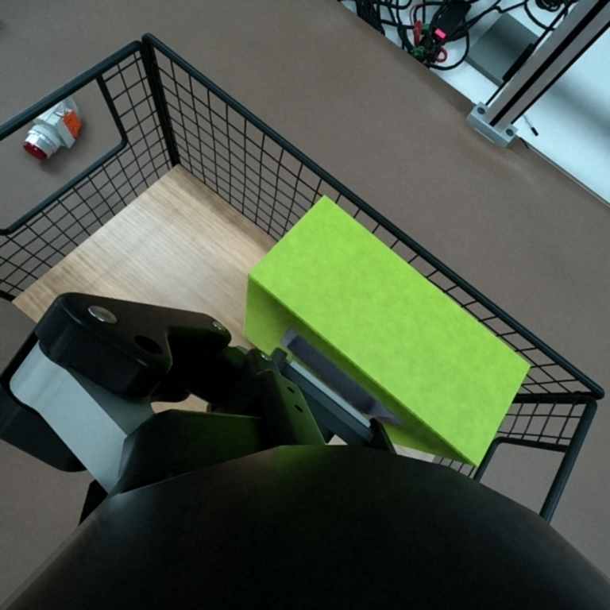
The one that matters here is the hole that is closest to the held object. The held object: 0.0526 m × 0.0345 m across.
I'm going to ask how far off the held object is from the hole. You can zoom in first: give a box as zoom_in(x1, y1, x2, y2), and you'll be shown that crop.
zoom_in(260, 290, 450, 480)
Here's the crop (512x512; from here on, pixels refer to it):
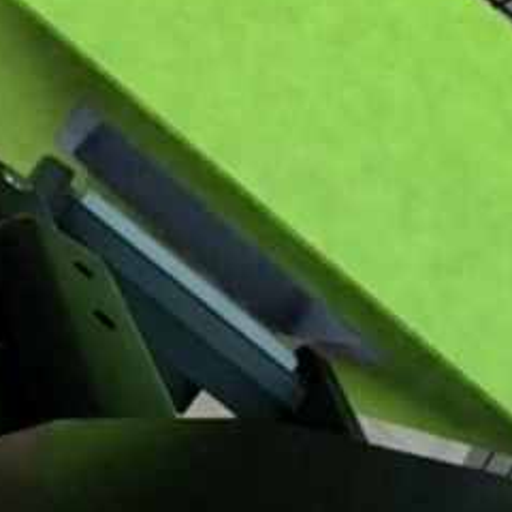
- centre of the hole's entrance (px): [202, 239]
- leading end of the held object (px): [185, 262]
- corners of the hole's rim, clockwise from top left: [101, 120], [367, 346], [285, 336], [70, 154]
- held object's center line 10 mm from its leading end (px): [149, 308]
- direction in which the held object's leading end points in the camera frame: [0.62, -0.77, 0.12]
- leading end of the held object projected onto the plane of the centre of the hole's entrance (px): [199, 243]
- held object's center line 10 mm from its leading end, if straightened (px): [150, 308]
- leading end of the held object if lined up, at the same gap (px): [188, 258]

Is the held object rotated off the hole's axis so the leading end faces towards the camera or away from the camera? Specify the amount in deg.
12° towards

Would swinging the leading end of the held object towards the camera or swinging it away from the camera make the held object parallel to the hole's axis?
away

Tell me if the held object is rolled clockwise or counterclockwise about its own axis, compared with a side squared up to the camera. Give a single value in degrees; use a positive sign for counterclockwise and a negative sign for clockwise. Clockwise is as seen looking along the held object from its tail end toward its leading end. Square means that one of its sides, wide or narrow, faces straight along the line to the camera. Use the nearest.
-12

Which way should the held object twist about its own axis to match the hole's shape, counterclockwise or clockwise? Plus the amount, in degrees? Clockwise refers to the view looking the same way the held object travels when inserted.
1° counterclockwise

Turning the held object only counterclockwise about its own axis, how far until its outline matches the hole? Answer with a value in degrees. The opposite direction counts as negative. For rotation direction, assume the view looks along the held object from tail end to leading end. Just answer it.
1

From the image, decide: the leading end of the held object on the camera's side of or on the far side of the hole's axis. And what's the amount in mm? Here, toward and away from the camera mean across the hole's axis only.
4.2 mm to the far side

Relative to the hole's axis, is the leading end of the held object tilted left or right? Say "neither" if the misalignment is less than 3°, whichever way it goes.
neither
